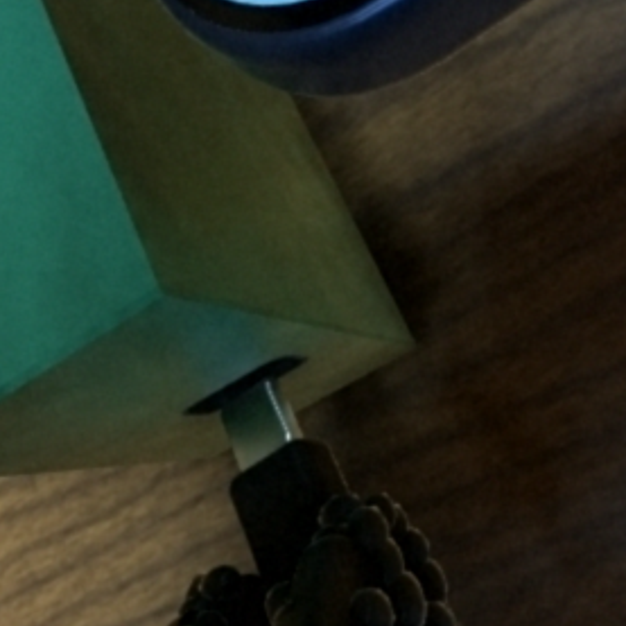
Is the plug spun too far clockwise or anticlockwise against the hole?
anticlockwise
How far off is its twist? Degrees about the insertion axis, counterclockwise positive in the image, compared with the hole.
+11
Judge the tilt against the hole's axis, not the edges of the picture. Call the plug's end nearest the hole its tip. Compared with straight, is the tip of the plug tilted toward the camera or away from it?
The tip is tilted 6° away from the camera.
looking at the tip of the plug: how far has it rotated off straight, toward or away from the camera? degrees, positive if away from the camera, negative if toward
+6°
